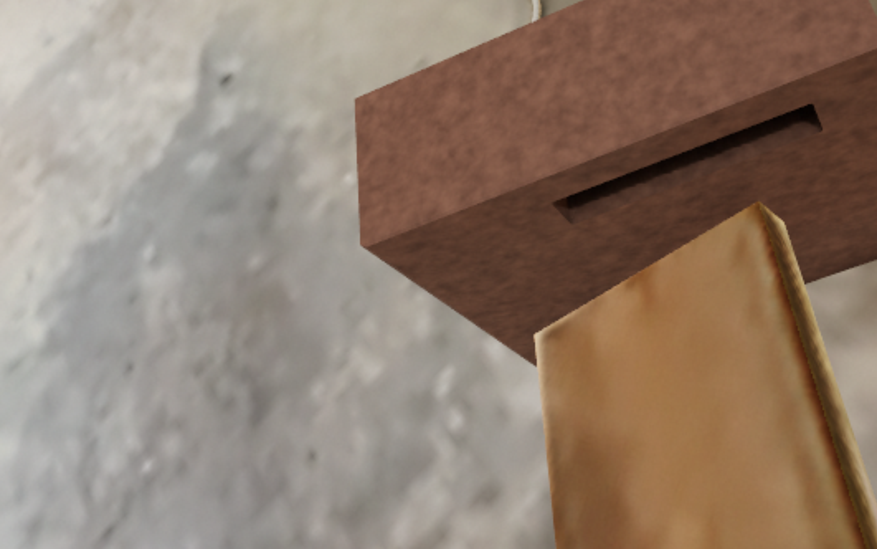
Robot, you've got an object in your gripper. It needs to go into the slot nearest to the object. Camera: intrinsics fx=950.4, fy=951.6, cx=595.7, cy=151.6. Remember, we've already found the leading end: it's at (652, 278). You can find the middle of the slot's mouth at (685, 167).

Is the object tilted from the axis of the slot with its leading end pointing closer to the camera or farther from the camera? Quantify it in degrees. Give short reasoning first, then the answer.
If it were straight, the object would be seen about 64° from end-on
It's seen about 52° from end-on
Its tail end leans 64 - 52 = 12° closer to the camera, so its leading end points farther from the camera
Answer: Farther, 12°
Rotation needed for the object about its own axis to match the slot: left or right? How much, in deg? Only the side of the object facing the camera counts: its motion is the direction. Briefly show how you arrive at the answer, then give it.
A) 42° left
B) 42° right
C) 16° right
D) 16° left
Across its leading end, its midline runs from (548, 342) to (769, 206)
Matched to the slot, that would run from (526, 325) to (786, 228)
So it's rolled about 16° left
Answer: C
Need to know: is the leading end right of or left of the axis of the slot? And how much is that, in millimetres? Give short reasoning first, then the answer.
Leading end at (652, 278), slot at (685, 167)
Gap along the axis ≈ 17.5 mm
Pushed straight in, it lands at (630, 186)
Its miss has a component of 58.0 px left
Scale that way ≈ 6.0 px/mm
Offset = 58.0 / 6.0 = 9.7 mm
Answer: Left, 9.7 mm
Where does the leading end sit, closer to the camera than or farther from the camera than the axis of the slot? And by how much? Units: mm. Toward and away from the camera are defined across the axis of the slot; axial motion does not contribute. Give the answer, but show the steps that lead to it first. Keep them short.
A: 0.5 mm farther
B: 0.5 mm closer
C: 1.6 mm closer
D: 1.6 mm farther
Leading end at (652, 278), slot at (685, 167)
Gap along the axis ≈ 17.5 mm
Pushed straight in, it lands at (630, 186)
Its miss has a component of 5.2 px farther from the camera
Scale that way ≈ 3.2 px/mm
Offset = 5.2 / 3.2 = 1.6 mm
Answer: D
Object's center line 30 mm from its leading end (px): (688, 453)
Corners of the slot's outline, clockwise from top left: (550, 202), (812, 102), (823, 130), (572, 225)
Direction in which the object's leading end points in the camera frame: [-0.12, -0.69, 0.71]
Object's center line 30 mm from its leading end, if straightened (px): (697, 468)
